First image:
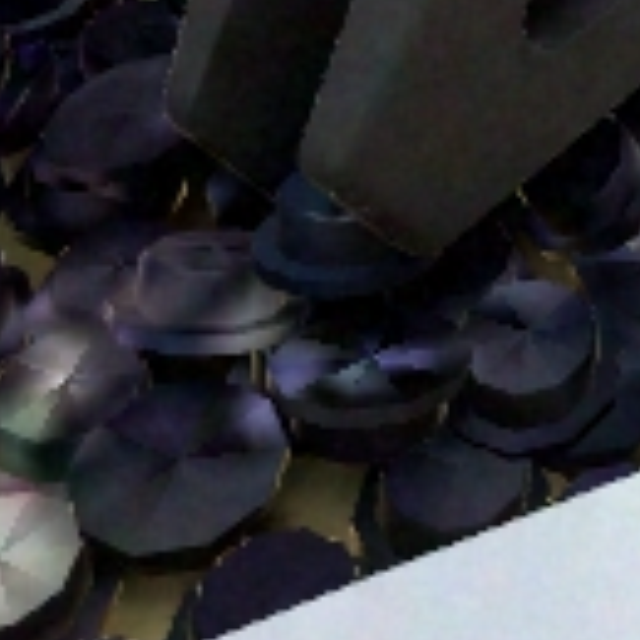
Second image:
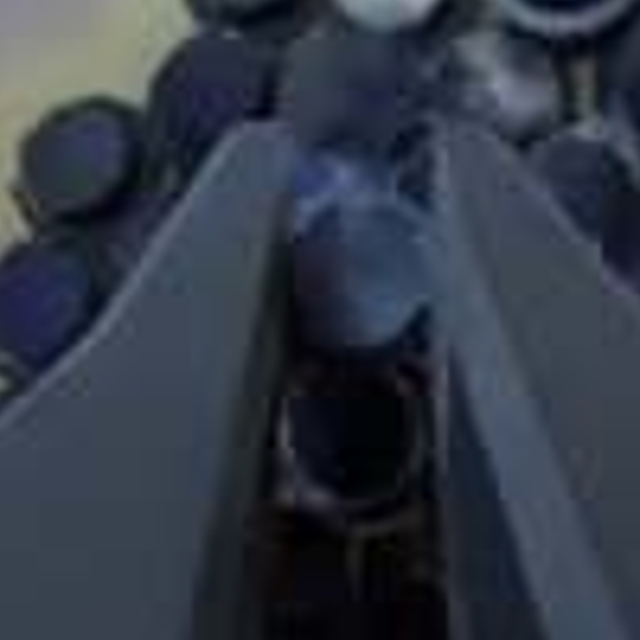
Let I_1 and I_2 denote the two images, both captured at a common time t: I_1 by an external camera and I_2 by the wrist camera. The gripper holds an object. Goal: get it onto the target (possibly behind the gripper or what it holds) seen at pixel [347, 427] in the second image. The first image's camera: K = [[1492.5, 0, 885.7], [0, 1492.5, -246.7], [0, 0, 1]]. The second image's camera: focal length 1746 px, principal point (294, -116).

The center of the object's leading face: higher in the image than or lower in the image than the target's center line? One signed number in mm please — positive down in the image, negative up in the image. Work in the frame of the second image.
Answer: -8.8

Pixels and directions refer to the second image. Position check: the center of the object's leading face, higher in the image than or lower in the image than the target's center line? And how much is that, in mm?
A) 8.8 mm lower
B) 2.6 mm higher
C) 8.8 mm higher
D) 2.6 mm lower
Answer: C

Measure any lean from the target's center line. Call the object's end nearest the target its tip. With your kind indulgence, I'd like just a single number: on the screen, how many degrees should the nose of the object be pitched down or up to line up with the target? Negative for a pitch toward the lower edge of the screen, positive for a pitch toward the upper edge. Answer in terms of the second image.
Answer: -11°

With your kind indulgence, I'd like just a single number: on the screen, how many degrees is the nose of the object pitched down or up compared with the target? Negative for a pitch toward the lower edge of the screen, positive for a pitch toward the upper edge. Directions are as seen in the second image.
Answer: +11°

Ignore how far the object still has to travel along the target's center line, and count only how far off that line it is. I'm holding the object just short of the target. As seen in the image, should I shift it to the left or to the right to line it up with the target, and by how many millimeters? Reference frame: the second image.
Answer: To the left, 1.9 mm
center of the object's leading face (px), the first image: (349, 248)
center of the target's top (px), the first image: (452, 249)
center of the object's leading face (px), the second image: (355, 280)
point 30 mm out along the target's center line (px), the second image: (236, 332)
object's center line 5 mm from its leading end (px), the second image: (358, 275)
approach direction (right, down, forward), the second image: [0.23, 0.44, 0.87]
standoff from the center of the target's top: 5.9 mm
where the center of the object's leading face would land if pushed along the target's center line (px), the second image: (371, 300)
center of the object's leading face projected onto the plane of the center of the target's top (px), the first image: (347, 307)

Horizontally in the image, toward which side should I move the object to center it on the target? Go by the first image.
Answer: The right.

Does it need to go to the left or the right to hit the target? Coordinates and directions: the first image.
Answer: right
